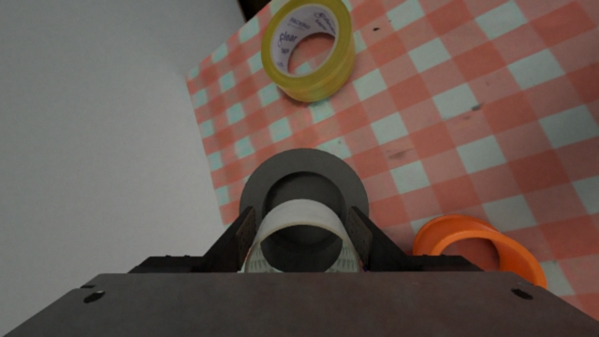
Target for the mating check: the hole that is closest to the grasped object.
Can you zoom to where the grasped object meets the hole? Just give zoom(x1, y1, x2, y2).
zoom(210, 127, 420, 337)
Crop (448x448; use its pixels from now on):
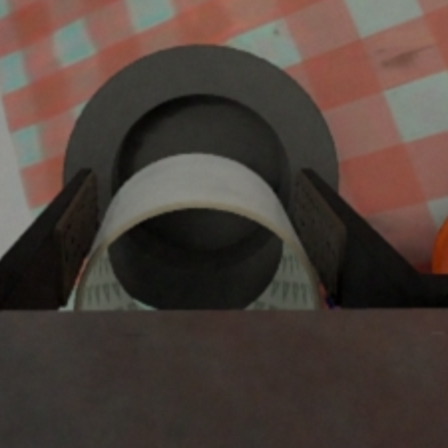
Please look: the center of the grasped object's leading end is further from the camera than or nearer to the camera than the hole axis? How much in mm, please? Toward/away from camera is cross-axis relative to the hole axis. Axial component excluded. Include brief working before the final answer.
Leading end at [195, 243], hole at [201, 184]
Gap along the axis ≈ 16.7 mm
Pushed straight in, it lands at [194, 227]
Its miss has a component of 42.9 px further from the camera
Scale that way ≈ 2.1 px/mm
Offset = 42.9 / 2.1 = 20.4 mm
Answer: Further, 20.4 mm
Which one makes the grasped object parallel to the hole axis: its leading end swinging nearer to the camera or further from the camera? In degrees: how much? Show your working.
If it were straight, the grasped object would be seen about 25° from end-on
It's seen about 30° from end-on
Its back end leans 30 - 25 = 5° further from the camera, so its leading end points nearer to the camera
Answer: Further, 5°
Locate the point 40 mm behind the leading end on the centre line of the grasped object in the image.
[197, 308]
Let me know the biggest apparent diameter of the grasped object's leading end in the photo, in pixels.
188 px
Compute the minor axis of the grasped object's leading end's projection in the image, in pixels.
173 px
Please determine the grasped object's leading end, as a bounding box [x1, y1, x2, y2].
[101, 153, 289, 327]
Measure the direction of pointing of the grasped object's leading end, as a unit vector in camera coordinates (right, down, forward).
[-0.01, -0.17, 0.99]
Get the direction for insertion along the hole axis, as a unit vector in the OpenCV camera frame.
[-0.01, -0.08, 1.00]
